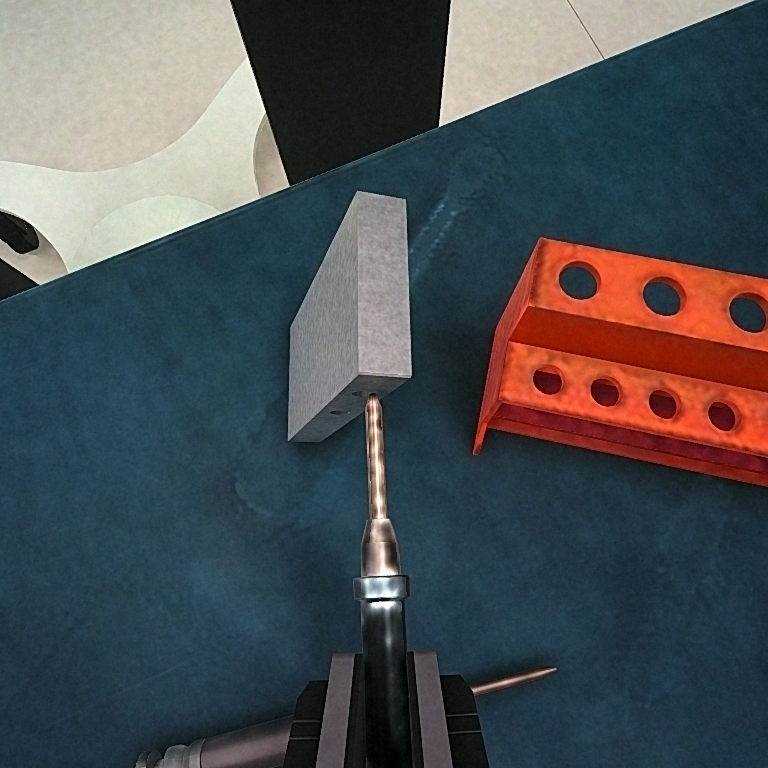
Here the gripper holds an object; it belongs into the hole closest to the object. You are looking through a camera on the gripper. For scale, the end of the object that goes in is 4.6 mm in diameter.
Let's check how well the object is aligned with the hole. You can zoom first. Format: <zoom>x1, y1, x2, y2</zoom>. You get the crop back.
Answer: <zoom>290, 330, 440, 480</zoom>
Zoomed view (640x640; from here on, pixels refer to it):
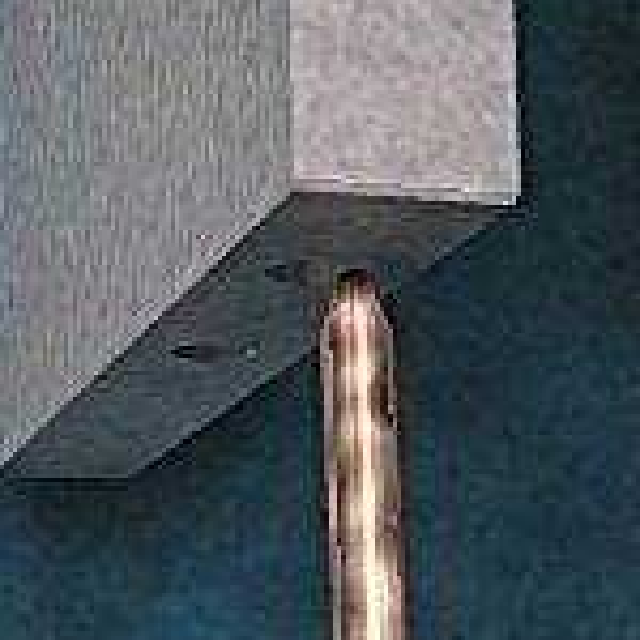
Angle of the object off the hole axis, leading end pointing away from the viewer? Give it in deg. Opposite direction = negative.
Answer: 5
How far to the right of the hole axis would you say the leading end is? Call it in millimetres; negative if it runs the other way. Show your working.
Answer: Leading end at (353, 274), hole at (311, 272)
Gap along the axis ≈ 1.7 mm
Pushed straight in, it lands at (353, 249)
Its miss has a component of 41.9 px to the right
Scale that way ≈ 15.05 px/mm
Offset = 41.9 / 15.05 = 2.8 mm
Final answer: 2.8
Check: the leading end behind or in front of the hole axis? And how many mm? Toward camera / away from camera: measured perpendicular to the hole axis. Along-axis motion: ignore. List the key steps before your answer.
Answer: Leading end at (353, 274), hole at (311, 272)
Gap along the axis ≈ 1.7 mm
Pushed straight in, it lands at (353, 249)
Its miss has a component of 22.8 px toward the viewer
Scale that way ≈ 3.62 px/mm
Offset = 22.8 / 3.62 = 6.3 mm
Final answer: 6.3 mm in front
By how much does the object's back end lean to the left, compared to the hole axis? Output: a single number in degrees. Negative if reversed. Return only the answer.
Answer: -2
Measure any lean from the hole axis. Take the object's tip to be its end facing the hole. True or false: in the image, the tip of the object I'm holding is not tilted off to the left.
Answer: False
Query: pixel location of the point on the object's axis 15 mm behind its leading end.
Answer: (364, 500)
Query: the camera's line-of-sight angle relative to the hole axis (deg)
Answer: 76
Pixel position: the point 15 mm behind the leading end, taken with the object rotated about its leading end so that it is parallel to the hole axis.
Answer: (356, 504)
